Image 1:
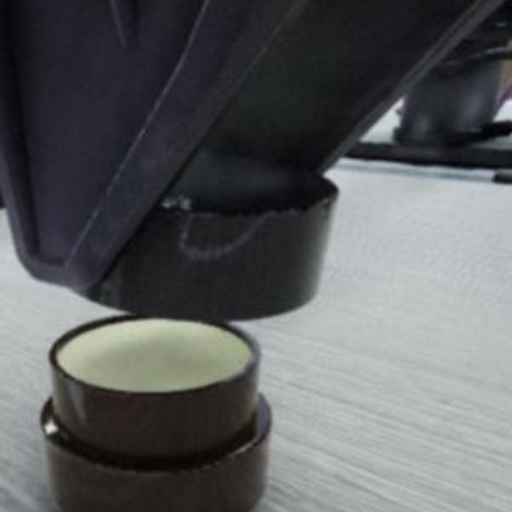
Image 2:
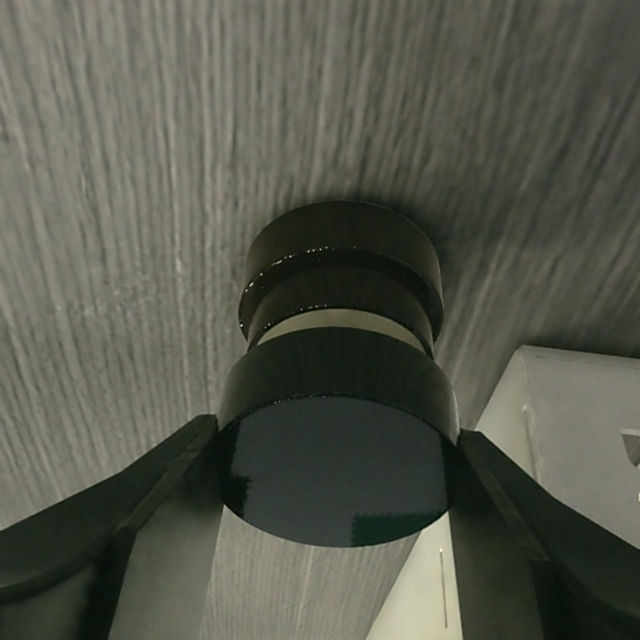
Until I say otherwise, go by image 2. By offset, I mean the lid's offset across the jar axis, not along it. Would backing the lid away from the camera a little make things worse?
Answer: No
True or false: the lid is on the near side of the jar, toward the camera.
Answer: True
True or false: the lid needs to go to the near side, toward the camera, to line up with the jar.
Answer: False
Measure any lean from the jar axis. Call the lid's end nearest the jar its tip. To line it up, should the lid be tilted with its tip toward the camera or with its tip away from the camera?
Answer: Tilt it 5° with its tip toward the camera.
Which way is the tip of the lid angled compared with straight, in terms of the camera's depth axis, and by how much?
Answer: Away from the camera, 5°
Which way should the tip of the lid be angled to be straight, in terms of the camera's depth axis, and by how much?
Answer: Toward the camera, 5°
